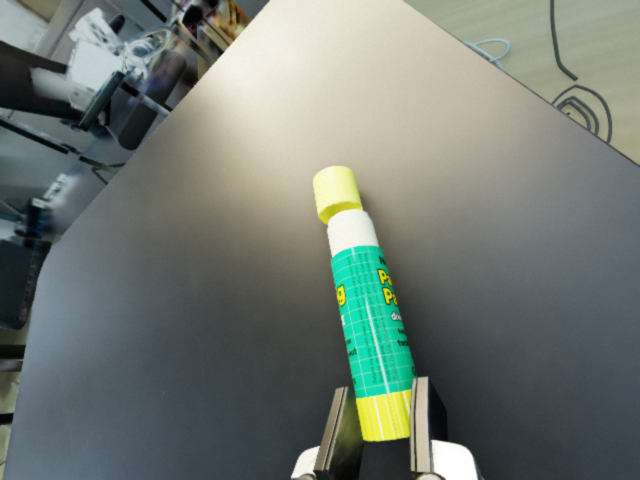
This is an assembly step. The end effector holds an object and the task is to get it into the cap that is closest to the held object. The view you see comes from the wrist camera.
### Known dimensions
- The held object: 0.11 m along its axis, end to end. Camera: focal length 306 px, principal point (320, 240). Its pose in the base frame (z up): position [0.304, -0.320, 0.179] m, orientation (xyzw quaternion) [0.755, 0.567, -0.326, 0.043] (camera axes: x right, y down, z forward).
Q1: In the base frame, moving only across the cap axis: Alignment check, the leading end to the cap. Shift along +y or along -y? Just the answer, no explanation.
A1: -y
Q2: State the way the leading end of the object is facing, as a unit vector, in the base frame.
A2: [-1.00, -0.02, -0.01]
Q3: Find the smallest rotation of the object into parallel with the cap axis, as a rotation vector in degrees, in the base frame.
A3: [0, 1, -1]
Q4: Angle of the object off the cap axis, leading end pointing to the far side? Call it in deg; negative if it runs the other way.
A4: +1
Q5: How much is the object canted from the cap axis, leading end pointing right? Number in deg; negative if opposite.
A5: -1
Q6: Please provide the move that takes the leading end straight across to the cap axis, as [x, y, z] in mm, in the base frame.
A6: [0.0, -10.2, -14.2]
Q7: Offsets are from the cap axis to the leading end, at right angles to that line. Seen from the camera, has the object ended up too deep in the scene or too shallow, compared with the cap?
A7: Too shallow
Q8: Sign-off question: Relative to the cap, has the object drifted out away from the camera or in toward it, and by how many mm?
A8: In toward the camera, 17.0 mm
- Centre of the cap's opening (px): (340, 214)
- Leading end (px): (348, 220)
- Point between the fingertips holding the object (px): (388, 397)
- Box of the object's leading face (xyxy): [327, 208, 368, 231]
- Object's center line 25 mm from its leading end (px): (356, 258)
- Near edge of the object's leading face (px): (346, 209)
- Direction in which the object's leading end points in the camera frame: [-0.15, -0.87, 0.46]
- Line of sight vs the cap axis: 60 degrees
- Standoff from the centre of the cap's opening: 15.3 mm
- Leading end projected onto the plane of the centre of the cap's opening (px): (343, 199)
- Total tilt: 1 degree
